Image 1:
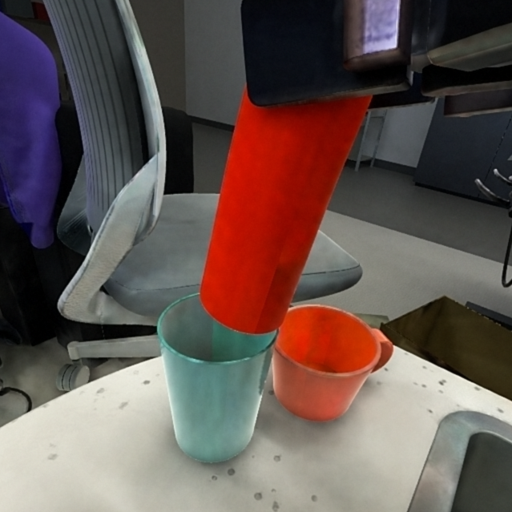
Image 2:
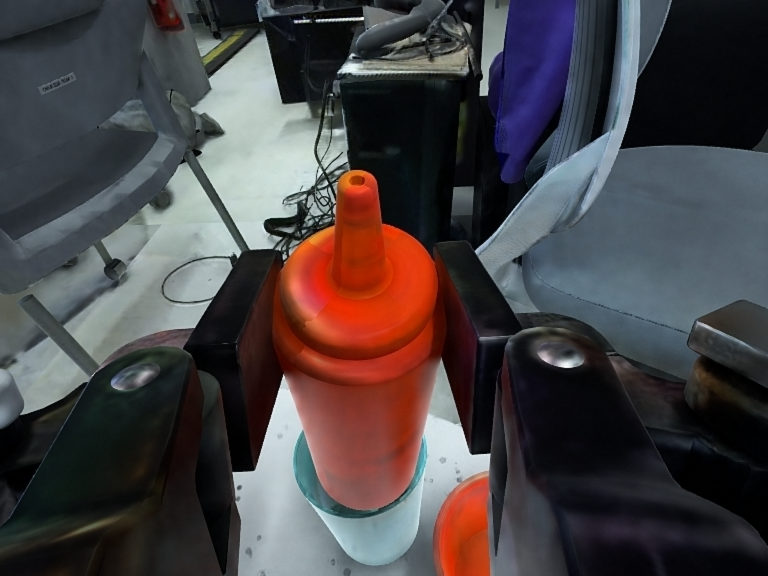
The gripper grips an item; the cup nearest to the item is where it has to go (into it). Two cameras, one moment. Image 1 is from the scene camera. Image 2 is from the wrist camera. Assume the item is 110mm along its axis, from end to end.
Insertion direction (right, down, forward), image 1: [-0.12, 0.85, 0.52]
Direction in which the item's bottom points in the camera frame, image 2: [-0.04, 0.58, 0.81]
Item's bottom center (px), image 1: (242, 305)
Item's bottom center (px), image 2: (366, 454)
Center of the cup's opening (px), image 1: (220, 322)
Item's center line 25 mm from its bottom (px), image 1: (265, 250)
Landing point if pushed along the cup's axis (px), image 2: (369, 469)
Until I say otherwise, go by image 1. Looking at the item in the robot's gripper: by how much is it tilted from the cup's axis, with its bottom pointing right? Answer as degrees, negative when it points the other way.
-15
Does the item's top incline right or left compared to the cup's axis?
Right
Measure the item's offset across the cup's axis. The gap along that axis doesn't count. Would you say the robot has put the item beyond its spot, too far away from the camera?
No
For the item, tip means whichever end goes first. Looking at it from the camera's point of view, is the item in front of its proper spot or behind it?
front
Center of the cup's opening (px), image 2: (359, 449)
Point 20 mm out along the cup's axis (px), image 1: (222, 278)
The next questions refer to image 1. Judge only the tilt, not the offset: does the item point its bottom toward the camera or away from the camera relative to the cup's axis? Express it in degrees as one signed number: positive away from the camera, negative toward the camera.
2
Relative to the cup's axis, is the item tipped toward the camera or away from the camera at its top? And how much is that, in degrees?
2 deg toward
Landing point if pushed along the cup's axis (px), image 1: (240, 325)
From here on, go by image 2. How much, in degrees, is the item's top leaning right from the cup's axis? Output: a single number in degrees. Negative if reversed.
4
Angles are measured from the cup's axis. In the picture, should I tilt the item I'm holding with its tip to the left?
No
